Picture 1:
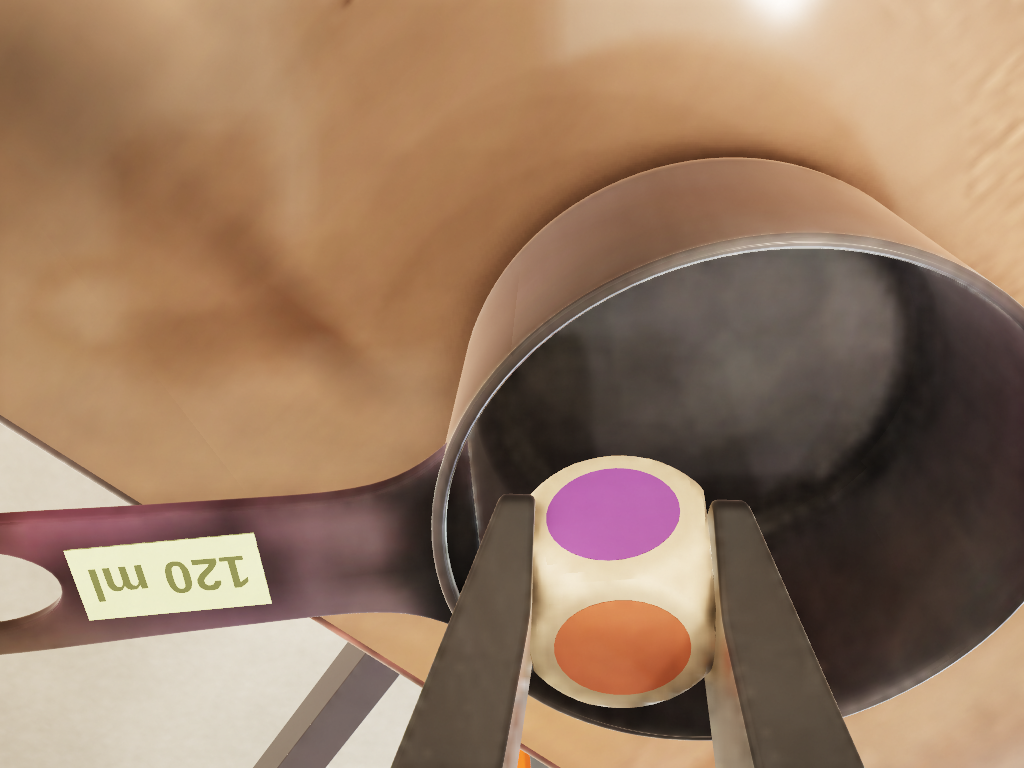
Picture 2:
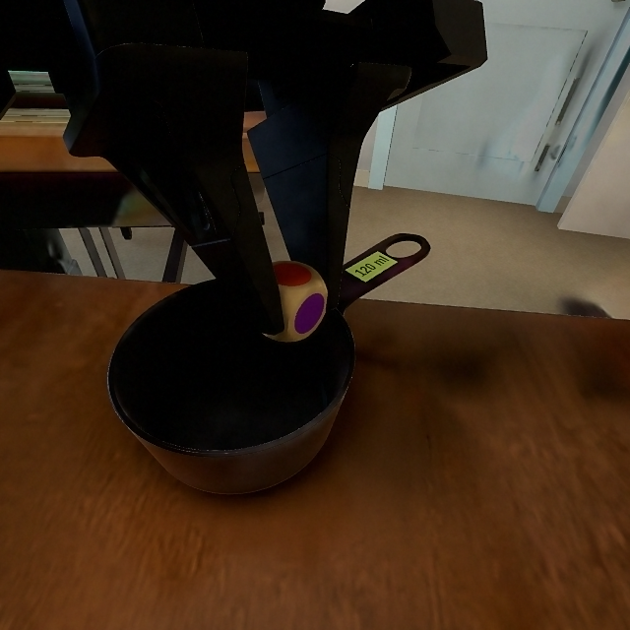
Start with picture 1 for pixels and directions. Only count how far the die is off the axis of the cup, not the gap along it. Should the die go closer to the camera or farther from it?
Farther
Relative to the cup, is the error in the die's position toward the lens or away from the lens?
Toward the lens
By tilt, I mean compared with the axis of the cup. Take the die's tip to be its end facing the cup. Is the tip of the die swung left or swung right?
It's swung right.
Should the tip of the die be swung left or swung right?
It should be swung left.
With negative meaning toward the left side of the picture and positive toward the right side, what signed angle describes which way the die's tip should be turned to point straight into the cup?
-6°
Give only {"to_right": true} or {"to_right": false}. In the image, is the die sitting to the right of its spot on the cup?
{"to_right": false}
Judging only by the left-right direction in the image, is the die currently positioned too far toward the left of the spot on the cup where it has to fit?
Yes
